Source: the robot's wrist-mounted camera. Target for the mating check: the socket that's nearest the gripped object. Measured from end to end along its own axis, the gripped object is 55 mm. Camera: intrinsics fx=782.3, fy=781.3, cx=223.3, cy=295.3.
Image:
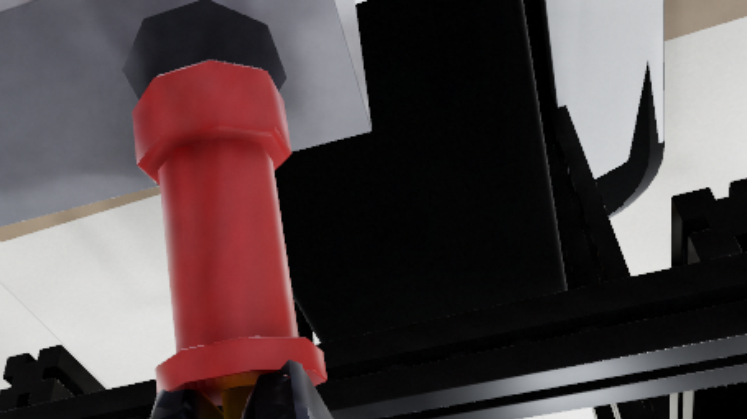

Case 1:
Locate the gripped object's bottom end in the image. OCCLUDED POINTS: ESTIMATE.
[207, 99]
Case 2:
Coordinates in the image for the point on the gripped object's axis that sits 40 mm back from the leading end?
[243, 390]
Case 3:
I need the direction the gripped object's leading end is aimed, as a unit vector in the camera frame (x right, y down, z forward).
[-0.11, -0.95, 0.30]
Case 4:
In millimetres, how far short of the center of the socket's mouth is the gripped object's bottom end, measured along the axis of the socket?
6 mm
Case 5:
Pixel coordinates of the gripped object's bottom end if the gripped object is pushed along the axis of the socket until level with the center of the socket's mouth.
[209, 70]
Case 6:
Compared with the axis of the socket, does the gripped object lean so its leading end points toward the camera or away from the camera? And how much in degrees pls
Toward, 20°
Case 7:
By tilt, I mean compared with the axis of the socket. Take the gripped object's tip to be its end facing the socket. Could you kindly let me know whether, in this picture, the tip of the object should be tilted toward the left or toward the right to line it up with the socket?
The tip should be tilted toward the right.
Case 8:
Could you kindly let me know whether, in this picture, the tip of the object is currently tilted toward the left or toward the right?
The tip is tilted toward the left.
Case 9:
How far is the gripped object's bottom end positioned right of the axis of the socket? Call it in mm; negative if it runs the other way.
+1
